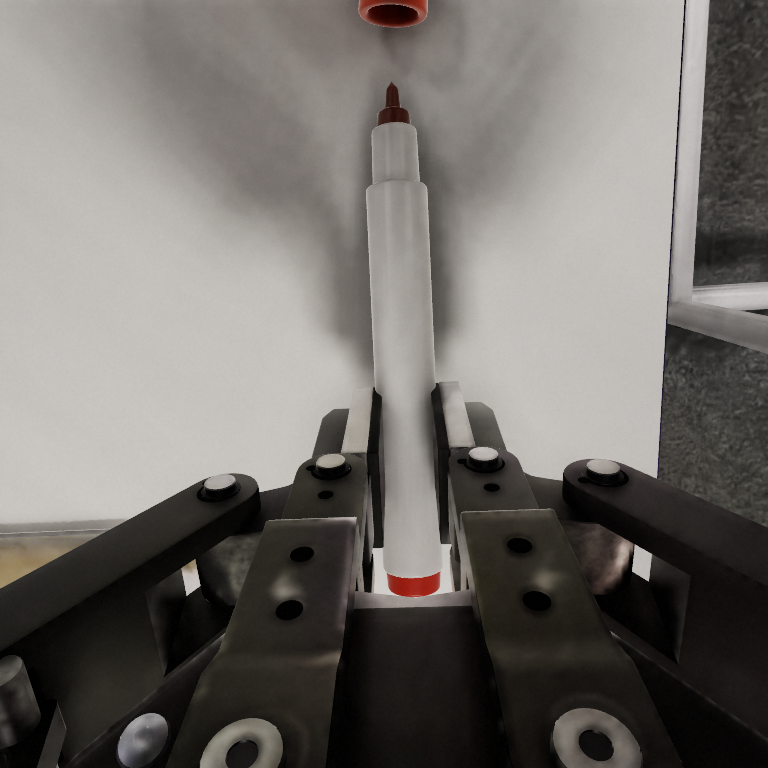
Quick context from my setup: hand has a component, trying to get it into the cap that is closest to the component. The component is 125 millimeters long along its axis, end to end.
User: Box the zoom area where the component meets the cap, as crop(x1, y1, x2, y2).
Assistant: crop(210, 0, 500, 290)
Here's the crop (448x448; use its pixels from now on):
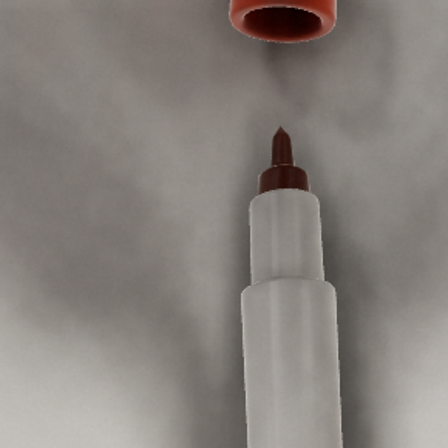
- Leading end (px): [280, 125]
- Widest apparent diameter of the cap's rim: 77 px
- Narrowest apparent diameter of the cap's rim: 30 px
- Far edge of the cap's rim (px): [281, 38]
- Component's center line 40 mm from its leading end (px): [292, 379]
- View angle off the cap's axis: 71°
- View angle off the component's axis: 63°
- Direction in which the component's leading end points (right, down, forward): [-0.05, -1.00, -0.03]
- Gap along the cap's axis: 14.3 mm
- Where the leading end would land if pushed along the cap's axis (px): [284, 22]

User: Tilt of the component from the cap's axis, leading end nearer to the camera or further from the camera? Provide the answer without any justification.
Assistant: Further

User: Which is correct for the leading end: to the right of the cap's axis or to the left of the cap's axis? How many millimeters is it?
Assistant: Right, 0.3 mm

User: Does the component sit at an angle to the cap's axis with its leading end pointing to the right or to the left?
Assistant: Left

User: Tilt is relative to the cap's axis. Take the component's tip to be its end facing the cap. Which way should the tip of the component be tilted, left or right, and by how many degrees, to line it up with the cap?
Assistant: Right, 5 degrees
